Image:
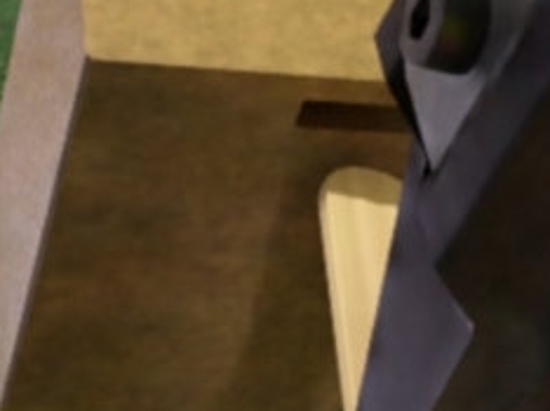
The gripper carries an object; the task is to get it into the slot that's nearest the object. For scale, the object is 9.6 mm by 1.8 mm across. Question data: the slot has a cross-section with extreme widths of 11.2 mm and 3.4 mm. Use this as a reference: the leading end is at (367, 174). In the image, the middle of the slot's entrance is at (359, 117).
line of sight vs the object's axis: 45.1°
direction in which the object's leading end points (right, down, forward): [-0.22, -0.61, 0.76]
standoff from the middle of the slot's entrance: 1.9 mm
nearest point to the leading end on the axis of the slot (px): (363, 133)
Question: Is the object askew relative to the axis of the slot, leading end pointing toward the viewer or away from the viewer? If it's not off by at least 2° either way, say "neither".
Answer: away
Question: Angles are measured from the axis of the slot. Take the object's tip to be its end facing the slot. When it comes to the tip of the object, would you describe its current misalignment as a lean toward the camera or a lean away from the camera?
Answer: Away
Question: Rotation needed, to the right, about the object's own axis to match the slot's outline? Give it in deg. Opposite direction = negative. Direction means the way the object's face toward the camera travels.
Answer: -8.6
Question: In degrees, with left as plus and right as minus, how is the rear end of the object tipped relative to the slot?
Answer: +3.0°
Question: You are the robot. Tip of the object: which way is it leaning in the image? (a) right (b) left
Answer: a
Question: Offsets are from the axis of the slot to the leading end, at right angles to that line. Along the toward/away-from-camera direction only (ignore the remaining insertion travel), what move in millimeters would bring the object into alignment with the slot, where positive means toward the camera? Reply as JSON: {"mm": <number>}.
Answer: {"mm": 5.4}
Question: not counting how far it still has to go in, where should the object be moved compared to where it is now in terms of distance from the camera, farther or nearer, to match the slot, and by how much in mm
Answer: nearer, 5.4 mm
